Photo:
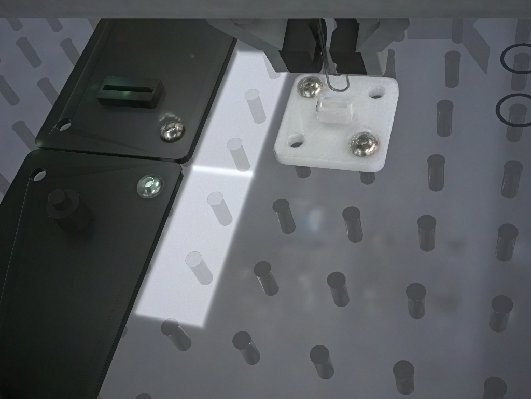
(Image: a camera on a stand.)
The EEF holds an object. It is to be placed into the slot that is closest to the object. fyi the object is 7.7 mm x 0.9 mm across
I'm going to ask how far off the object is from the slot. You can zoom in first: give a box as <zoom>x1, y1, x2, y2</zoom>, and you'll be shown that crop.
<zoom>280, 10, 400, 130</zoom>
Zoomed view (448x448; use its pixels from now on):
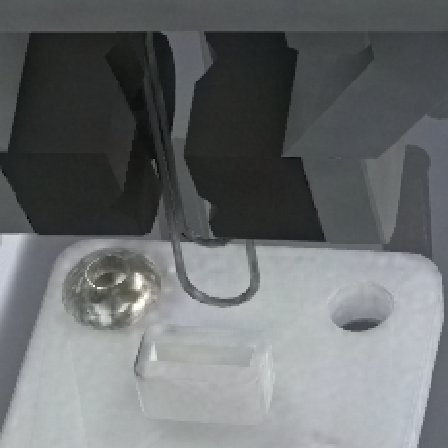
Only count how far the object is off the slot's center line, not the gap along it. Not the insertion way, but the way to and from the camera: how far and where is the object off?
1.7 mm too close to the camera
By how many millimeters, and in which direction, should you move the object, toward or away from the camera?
1.7 mm away from the camera
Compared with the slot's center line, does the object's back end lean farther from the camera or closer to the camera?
farther
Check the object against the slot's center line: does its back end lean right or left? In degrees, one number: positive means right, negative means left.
0
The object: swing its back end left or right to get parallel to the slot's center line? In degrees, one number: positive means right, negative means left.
0
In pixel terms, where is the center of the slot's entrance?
(200, 352)
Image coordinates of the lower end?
(223, 306)
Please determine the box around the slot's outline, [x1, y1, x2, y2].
[149, 341, 253, 365]
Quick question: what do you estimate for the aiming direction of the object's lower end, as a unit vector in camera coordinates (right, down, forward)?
[0.22, 0.57, 0.79]
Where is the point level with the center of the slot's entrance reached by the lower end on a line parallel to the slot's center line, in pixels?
(232, 360)
